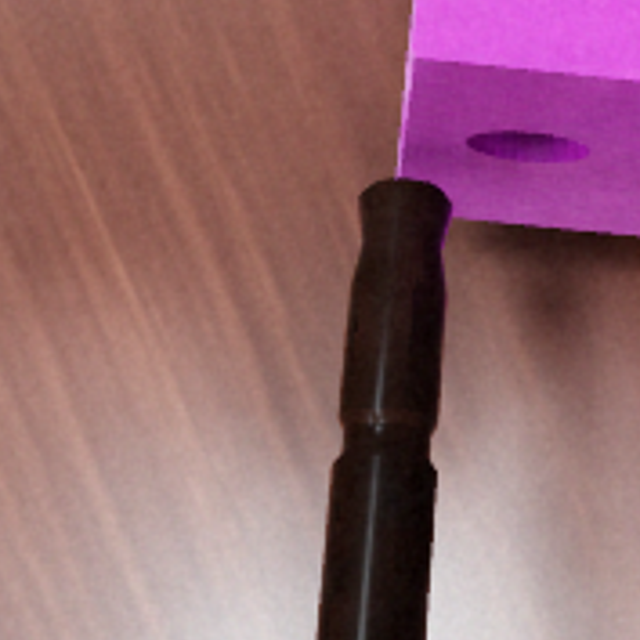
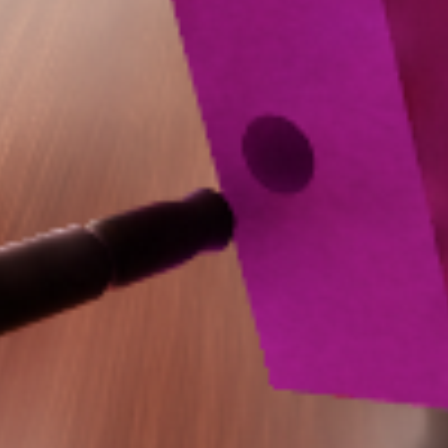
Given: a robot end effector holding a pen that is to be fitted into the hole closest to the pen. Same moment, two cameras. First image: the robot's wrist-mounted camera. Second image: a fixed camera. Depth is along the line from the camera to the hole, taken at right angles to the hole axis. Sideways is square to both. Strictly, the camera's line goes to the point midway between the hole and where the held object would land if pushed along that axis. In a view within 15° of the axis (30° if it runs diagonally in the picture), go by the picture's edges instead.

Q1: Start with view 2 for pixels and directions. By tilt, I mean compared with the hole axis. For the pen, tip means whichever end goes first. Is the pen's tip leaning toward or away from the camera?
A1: It's leaning away from the camera.
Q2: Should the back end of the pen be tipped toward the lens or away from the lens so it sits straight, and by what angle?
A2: Away from the lens, 5°
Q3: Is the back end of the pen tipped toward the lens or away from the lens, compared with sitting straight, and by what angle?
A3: Toward the lens, 5°
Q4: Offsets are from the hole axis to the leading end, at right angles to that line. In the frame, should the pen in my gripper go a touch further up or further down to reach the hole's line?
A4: up
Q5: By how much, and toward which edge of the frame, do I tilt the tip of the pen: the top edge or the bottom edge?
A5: 9° toward the top edge
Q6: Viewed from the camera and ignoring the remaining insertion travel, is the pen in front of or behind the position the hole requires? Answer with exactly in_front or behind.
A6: behind
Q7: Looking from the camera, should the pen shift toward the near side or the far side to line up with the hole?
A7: Near side
